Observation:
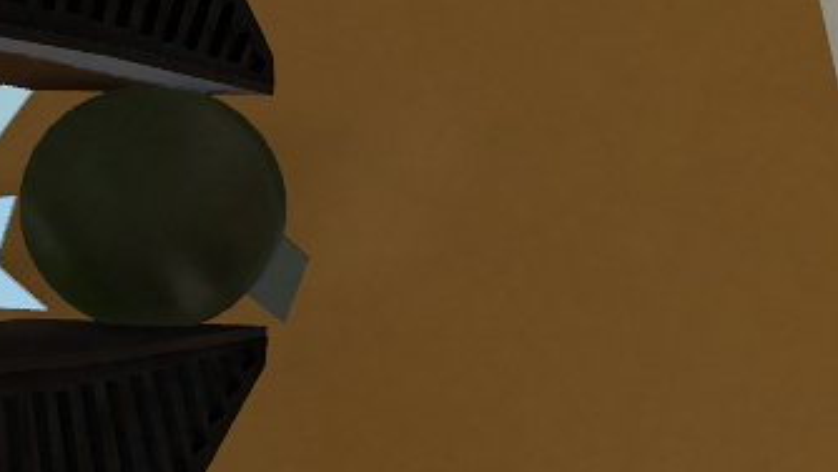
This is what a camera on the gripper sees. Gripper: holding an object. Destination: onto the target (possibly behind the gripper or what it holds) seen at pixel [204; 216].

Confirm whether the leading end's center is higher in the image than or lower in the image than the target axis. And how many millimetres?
2.4 mm higher
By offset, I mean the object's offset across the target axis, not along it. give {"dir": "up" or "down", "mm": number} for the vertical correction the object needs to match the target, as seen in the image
{"dir": "down", "mm": 2.4}
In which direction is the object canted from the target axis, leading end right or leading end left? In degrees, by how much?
4° right
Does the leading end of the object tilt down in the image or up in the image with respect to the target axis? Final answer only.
up
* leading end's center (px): x=163, y=204
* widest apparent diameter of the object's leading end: 252 px
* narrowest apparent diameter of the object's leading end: 236 px
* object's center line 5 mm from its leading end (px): x=152, y=209
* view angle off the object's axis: 13°
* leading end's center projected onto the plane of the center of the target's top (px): x=197, y=197
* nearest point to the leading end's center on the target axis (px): x=170, y=226
